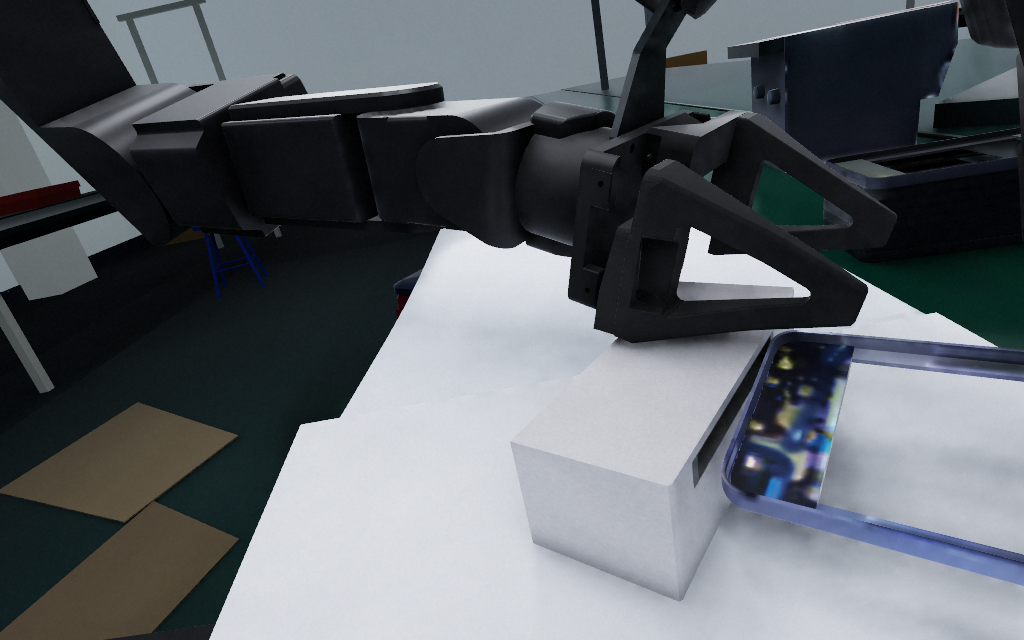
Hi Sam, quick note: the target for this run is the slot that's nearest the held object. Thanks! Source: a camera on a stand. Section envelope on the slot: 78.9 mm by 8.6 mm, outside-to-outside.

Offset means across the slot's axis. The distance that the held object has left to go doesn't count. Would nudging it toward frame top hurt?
No
